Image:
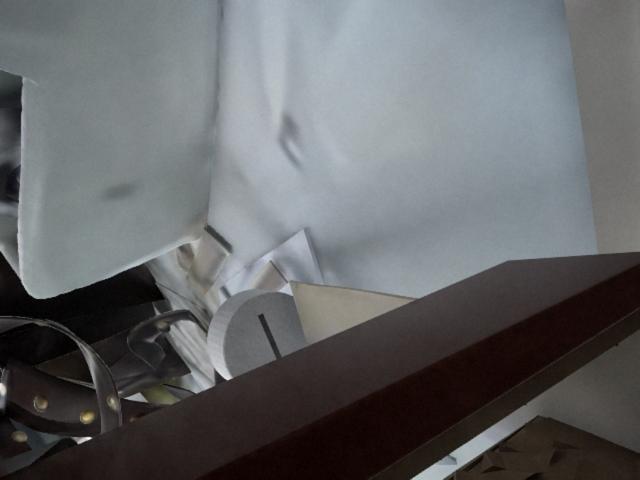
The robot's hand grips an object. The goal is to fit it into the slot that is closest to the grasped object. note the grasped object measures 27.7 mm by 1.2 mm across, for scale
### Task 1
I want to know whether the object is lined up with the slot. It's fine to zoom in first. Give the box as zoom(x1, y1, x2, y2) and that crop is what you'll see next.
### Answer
zoom(160, 160, 460, 460)
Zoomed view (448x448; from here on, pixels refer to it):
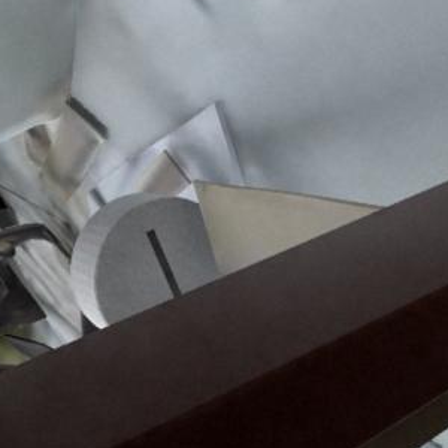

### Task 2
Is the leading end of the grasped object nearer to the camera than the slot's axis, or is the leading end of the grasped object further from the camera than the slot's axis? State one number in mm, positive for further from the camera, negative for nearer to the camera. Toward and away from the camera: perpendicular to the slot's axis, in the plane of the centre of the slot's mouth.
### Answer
3

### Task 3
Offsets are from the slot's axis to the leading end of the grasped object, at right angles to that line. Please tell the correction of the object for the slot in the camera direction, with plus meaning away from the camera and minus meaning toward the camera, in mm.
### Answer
-3 mm

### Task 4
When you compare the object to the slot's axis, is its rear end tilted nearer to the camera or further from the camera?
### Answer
Nearer

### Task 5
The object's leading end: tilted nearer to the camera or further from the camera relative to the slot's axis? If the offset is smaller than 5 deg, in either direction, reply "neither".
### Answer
Further

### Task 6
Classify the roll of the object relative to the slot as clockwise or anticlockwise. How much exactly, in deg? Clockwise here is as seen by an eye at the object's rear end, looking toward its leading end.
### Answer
Clockwise, 8 deg

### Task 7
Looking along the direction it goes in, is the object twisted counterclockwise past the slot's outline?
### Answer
No.

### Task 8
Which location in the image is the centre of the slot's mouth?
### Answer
(168,274)

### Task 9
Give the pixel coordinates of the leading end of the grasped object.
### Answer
(207,225)

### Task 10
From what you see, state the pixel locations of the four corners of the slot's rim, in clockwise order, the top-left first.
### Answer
(146,233), (153,228), (190,314), (183,318)

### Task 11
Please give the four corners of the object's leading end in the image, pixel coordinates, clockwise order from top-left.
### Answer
(191,180), (195,179), (222,269), (218,270)

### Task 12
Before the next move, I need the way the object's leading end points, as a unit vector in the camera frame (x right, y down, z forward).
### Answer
[-0.26, 0.07, 0.96]

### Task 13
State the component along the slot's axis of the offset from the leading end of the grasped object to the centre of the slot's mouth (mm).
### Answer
10 mm

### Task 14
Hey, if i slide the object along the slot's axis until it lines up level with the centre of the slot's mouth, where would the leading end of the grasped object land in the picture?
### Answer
(190,222)

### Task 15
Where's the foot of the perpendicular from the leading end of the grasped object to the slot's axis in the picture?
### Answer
(184,279)

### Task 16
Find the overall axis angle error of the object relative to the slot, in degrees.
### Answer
16 deg
